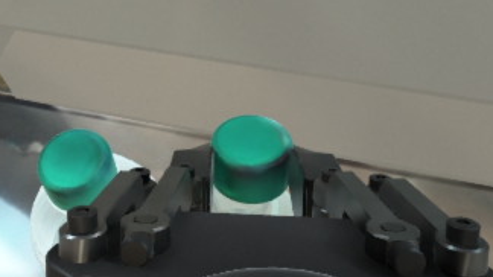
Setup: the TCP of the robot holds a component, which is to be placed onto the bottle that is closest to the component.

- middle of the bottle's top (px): (239, 185)
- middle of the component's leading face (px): (249, 173)
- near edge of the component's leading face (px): (249, 204)
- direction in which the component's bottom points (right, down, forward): [0.01, 0.81, 0.58]
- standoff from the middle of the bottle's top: 6 mm
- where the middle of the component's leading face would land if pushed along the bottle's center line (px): (249, 180)
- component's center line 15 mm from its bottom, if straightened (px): (250, 153)
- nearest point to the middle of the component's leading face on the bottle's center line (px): (239, 177)
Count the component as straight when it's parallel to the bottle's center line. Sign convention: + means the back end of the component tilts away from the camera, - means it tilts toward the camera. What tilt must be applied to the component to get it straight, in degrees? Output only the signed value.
-15
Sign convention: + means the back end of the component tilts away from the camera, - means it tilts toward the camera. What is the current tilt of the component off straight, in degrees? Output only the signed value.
+15
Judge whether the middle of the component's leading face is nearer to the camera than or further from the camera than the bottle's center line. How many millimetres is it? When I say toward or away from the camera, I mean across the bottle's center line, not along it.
further, 2 mm
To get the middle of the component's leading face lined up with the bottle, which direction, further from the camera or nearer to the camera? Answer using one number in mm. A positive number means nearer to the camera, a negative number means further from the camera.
2
